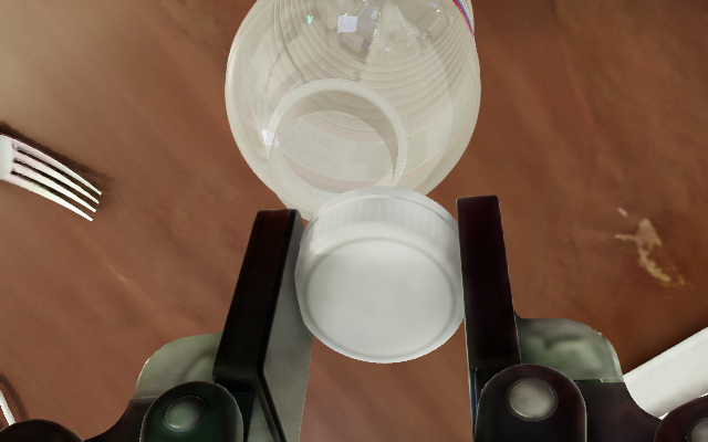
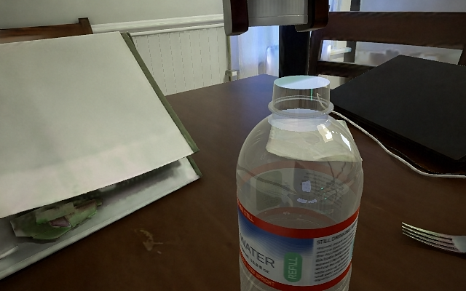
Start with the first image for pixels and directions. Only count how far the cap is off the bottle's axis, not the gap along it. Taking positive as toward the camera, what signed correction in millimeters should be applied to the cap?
+3 mm
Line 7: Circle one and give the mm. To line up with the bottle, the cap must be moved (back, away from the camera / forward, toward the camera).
Forward, toward the camera, 3 mm
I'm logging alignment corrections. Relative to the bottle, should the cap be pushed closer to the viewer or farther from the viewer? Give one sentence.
It should be pushed closer to the viewer.
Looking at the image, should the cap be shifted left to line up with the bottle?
Yes
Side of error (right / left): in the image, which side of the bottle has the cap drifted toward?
Right
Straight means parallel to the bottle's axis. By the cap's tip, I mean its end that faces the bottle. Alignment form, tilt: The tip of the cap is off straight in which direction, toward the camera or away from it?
The tip is off straight by 4° toward the camera.
